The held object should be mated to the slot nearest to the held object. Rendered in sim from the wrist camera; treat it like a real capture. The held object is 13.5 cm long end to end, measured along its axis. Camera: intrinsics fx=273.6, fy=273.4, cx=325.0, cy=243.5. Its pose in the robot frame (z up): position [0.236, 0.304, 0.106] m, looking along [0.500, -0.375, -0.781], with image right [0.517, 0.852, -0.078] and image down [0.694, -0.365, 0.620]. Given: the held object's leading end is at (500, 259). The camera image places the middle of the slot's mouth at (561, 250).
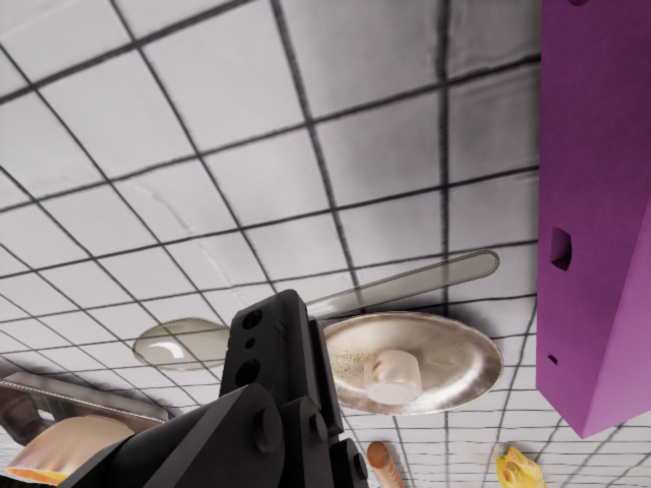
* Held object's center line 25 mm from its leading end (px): (410, 284)
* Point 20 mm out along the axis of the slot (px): (492, 282)
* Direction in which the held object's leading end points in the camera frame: [0.91, -0.31, -0.27]
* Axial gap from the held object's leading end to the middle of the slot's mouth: 15.1 mm
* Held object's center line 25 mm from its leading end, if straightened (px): (418, 299)
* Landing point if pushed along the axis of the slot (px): (551, 234)
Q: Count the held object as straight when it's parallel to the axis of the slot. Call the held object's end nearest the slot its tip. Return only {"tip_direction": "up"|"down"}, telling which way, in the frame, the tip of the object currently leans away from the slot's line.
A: {"tip_direction": "down"}
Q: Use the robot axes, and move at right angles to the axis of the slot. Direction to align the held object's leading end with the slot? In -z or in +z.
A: +z
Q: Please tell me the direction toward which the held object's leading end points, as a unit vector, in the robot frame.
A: [0.12, 0.99, -0.05]
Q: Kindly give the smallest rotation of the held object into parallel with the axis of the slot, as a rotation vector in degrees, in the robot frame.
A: [-15, 2, 0]
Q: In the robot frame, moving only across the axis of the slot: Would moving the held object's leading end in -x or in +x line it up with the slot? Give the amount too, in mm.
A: +x, 3.6 mm
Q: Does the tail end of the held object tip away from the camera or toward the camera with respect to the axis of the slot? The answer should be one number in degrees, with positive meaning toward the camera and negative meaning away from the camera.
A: -9
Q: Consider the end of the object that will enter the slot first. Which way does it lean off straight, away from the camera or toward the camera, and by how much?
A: Toward the camera, 9°
